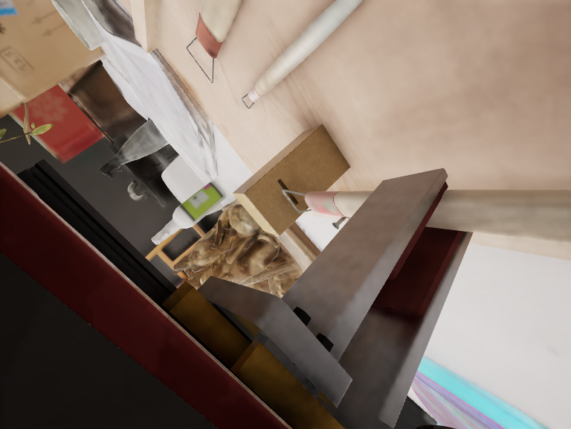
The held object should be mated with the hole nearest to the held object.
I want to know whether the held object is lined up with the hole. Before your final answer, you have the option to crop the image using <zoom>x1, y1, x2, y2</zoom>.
<zoom>240, 150, 350, 260</zoom>
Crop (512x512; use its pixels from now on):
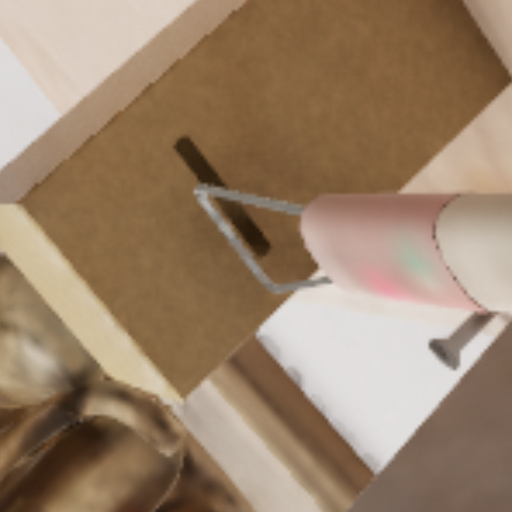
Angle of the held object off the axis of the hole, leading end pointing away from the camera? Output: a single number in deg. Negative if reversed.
-1
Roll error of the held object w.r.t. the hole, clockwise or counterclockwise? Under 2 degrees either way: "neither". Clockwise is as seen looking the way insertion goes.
neither
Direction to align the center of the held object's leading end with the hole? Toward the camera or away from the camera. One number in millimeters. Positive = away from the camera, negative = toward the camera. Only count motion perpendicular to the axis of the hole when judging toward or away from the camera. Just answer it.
-1
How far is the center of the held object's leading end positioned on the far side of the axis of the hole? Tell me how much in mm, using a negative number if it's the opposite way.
1
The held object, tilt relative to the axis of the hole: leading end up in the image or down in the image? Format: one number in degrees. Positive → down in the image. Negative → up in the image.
0
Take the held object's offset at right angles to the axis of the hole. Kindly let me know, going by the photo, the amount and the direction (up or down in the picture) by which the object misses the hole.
Down, 6 mm
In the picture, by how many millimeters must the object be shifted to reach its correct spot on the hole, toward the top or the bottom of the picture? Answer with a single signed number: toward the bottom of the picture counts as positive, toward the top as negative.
-6 mm
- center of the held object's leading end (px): [231, 239]
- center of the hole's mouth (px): [223, 197]
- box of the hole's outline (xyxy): [171, 132, 273, 260]
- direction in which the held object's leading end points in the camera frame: [-0.41, -0.07, 0.91]
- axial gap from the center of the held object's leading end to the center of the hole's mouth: 2 mm
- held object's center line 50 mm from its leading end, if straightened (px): [398, 252]
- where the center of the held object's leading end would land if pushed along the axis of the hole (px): [226, 239]
